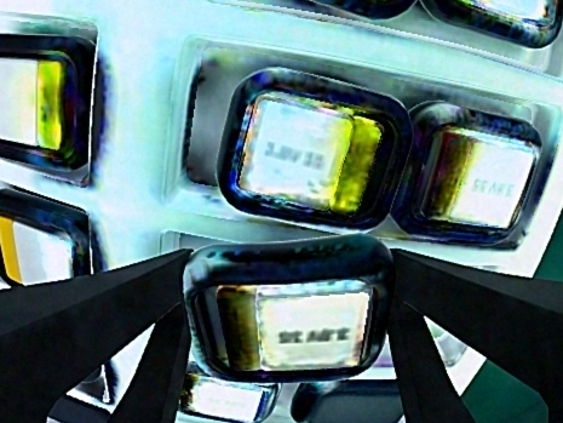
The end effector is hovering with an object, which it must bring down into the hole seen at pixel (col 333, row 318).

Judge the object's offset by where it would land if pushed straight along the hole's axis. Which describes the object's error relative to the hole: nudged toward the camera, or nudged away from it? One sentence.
It's nudged toward the camera.
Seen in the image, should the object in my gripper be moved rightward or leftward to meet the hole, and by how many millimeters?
Rightward, 13.0 mm
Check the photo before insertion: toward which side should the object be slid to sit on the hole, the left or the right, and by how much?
The right, 13.0 mm
